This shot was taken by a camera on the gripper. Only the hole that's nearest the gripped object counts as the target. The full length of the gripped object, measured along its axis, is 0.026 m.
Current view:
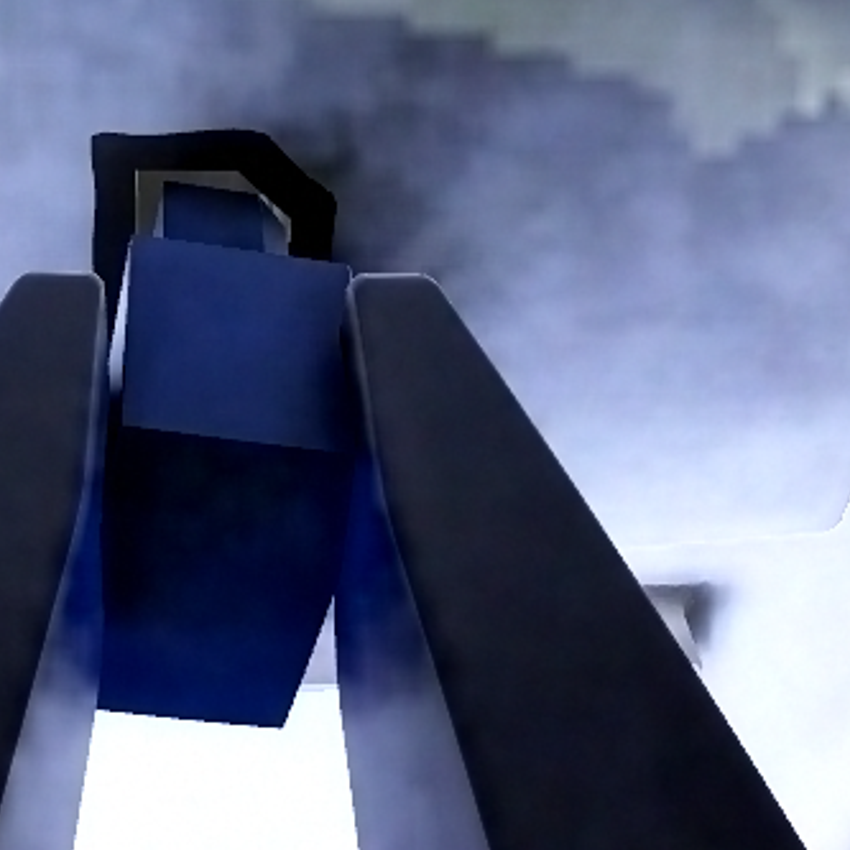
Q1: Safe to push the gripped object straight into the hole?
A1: Yes. It's lined up and straight, so slide it straight in.
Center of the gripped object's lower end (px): [204, 297]
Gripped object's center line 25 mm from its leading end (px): [209, 582]
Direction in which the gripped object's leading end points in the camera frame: [0.02, -0.54, 0.84]
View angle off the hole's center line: 34°
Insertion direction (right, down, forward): [0.00, -0.52, 0.86]

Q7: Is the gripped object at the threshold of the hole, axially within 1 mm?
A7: Yes
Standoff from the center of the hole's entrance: 0.7 mm
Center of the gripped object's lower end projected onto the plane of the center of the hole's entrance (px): [204, 291]
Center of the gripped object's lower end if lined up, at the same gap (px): [212, 299]
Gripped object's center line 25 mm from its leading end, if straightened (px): [218, 574]
